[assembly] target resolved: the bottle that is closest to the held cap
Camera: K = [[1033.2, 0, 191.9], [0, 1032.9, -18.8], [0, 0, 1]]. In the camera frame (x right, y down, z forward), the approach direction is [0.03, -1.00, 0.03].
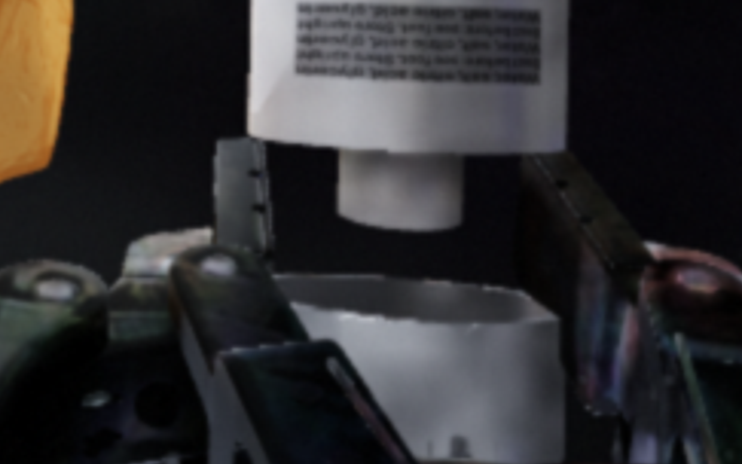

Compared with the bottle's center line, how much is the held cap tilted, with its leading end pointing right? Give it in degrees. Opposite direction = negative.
1
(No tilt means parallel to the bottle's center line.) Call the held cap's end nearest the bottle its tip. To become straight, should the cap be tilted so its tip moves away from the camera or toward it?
It should be tilted so its tip moves toward the camera.
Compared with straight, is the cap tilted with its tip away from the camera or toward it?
It's tilted with its tip away from the camera.
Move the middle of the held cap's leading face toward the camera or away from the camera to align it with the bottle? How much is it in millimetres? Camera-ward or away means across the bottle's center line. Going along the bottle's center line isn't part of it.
Can't tell exactly from this view: somewhere between 6.0 mm toward and 5.0 mm away. A closer look or another angle would help.
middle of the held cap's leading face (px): (399, 295)
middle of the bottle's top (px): (399, 217)
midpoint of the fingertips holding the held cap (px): (385, 198)
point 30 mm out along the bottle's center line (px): (393, 422)
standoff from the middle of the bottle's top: 11.2 mm
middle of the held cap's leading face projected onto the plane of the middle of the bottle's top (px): (401, 218)
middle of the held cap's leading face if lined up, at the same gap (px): (397, 293)
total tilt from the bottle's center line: 3°
